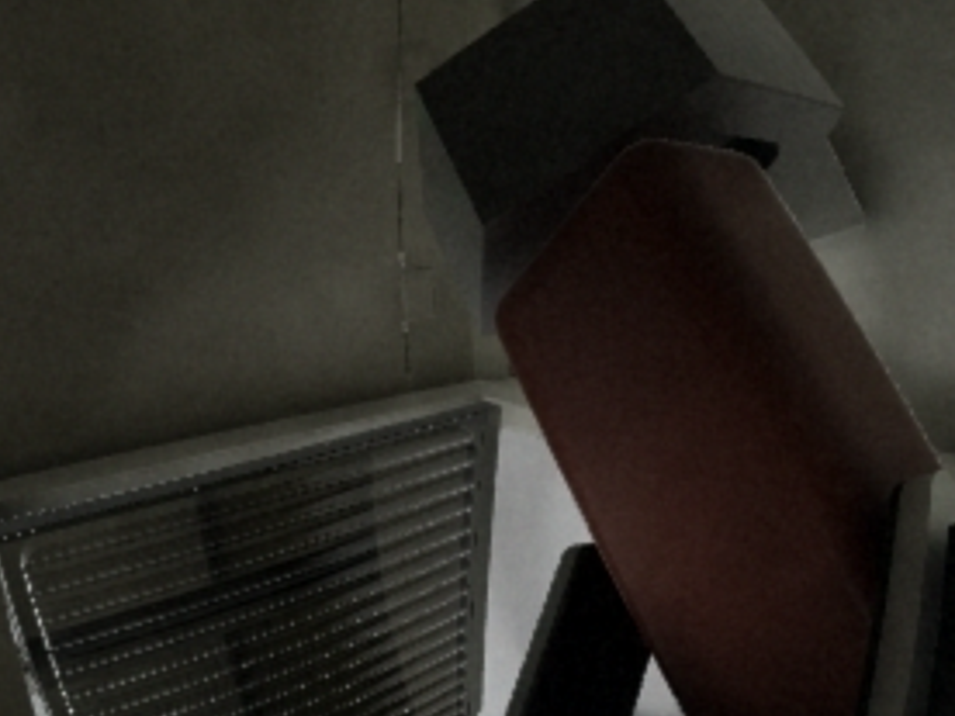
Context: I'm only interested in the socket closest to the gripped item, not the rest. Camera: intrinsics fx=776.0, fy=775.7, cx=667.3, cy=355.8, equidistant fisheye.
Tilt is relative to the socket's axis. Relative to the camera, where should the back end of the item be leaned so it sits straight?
Away from the camera

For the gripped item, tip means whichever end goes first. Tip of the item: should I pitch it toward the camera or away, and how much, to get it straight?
Toward, 3°

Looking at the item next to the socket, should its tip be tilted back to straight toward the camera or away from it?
Its tip should be tilted back toward the camera.

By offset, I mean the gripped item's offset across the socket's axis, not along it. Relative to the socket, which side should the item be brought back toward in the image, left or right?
Right

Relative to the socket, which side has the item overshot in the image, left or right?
Left

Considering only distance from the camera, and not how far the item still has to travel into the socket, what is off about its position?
It is too close to the camera

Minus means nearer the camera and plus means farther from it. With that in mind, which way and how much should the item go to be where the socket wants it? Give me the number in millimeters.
+19 mm
